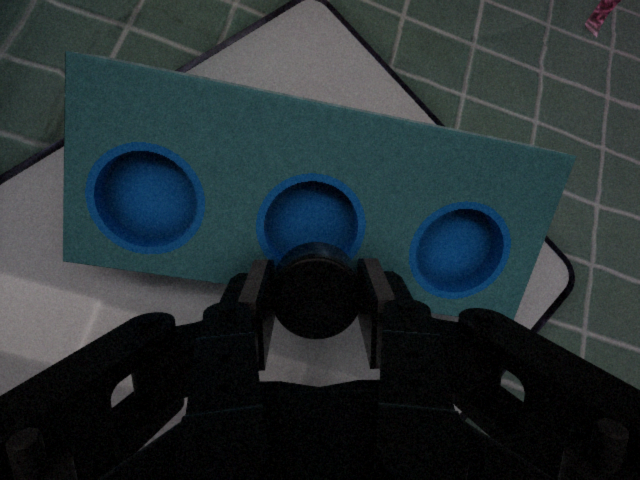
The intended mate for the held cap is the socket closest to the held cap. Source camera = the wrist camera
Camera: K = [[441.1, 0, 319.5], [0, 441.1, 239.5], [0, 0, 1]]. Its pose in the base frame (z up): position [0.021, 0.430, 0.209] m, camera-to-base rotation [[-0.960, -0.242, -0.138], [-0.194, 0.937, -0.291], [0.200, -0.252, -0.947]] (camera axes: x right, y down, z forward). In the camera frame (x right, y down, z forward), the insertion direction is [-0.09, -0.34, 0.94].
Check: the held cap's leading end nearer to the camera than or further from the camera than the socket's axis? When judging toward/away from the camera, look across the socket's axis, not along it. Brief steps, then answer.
Leading end at (315, 282), socket at (311, 227)
Gap along the axis ≈ 4.0 mm
Pushed straight in, it lands at (315, 277)
Its miss has a component of 49.7 px further from the camera
Scale that way ≈ 2.55 px/mm
Offset = 49.7 / 2.55 = 19.5 mm
So: Further

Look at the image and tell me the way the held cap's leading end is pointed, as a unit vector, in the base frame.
[-0.05, -0.51, -0.86]

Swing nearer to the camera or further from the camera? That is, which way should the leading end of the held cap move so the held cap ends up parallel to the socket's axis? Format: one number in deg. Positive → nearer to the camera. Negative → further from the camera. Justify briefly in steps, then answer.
If it were straight, the held cap would be seen about 26° from end-on
It's seen about 20° from end-on
Its back end leans 26 - 20 = 6° nearer to the camera, so its leading end points further from the camera
So: 6

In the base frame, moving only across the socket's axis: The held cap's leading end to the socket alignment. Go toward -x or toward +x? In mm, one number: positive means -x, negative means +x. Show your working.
Move to the right ≈ 2.2 mm, along [-0.90, -0.38, 0.22]
Move further from the camera ≈ -19.5 mm, along [-0.44, 0.73, -0.53]
x: 2.2 × -0.9 + -19.5 × -0.44 = 6.6 mm
So: -6.6

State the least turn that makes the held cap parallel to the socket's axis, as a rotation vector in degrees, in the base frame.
[-4, -4, 3]
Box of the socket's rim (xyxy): [264, 181, 357, 270]
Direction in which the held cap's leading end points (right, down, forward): [-0.03, -0.25, 0.97]
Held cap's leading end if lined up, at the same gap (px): (312, 231)
